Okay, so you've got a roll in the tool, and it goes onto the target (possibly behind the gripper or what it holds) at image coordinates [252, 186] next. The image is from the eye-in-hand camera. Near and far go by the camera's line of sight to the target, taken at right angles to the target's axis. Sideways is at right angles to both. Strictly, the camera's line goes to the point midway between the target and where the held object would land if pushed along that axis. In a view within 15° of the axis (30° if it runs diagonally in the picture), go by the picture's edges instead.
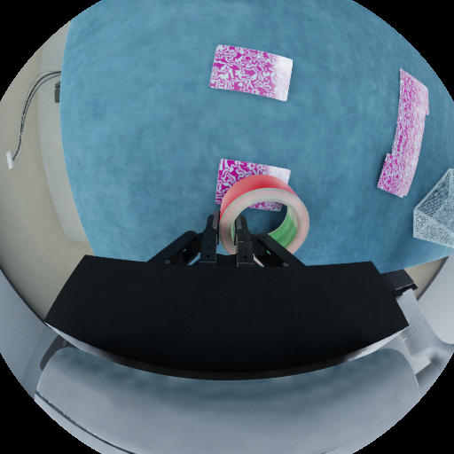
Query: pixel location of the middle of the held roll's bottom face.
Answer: (259, 212)
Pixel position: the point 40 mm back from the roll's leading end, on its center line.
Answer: (265, 229)
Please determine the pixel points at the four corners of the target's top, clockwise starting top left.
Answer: (219, 159), (290, 170), (280, 211), (215, 203)
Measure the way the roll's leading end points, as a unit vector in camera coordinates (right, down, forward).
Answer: [0.01, -0.55, 0.84]
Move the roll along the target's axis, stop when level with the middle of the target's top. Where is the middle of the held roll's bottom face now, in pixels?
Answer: (258, 209)
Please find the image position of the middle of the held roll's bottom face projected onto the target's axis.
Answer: (253, 188)
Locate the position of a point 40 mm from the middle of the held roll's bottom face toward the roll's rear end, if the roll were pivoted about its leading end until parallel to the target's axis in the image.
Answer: (265, 228)
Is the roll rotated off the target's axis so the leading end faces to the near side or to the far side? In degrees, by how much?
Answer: Near side, 2 degrees
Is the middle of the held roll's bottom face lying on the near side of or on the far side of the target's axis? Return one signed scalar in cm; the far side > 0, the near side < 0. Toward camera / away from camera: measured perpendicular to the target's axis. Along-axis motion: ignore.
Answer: 3.30
